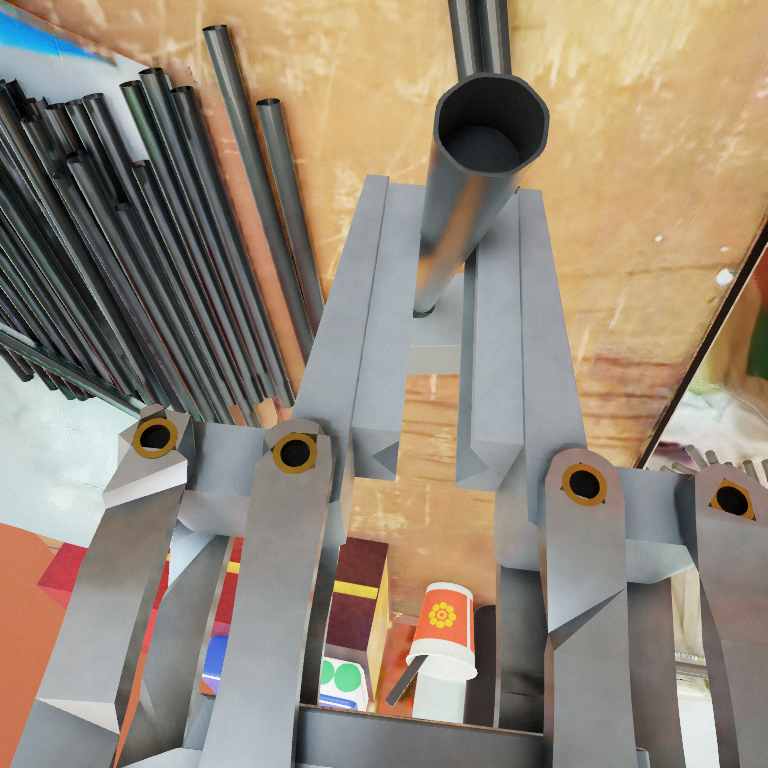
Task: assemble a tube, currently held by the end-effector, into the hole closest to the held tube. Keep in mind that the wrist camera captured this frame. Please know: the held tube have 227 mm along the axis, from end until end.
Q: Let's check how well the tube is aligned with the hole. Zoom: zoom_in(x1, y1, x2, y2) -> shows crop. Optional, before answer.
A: zoom_in(360, 230, 470, 340)
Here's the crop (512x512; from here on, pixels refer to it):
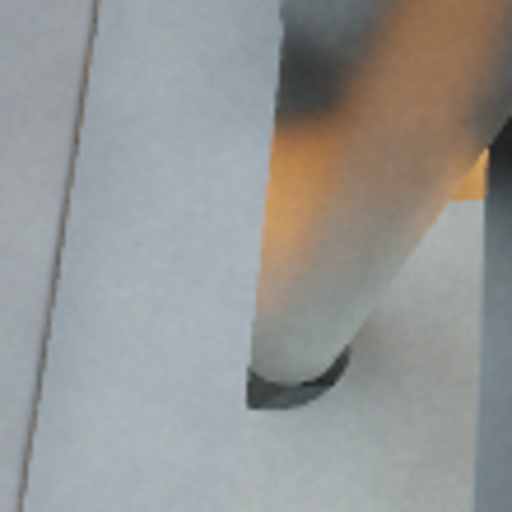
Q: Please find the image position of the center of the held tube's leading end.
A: (288,338)
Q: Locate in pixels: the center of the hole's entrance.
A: (275,345)
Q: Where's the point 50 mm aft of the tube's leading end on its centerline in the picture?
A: (304,295)
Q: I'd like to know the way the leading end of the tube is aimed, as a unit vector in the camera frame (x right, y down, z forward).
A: [0.04, -0.07, 1.00]
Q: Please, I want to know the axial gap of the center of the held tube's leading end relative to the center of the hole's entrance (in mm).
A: 2.2 mm
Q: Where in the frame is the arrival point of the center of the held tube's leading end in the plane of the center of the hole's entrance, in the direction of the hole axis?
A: (291,347)
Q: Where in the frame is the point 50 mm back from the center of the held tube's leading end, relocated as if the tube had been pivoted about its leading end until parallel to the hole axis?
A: (203,97)
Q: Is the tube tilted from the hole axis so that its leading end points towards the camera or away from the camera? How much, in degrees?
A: Away, 24 degrees
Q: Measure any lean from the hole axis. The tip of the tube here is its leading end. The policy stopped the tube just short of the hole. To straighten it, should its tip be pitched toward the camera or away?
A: Its tip should be pitched toward the camera.
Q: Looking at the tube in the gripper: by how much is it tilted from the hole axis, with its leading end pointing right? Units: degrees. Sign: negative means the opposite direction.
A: -3
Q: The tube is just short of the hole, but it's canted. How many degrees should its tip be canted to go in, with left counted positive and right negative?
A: -3°
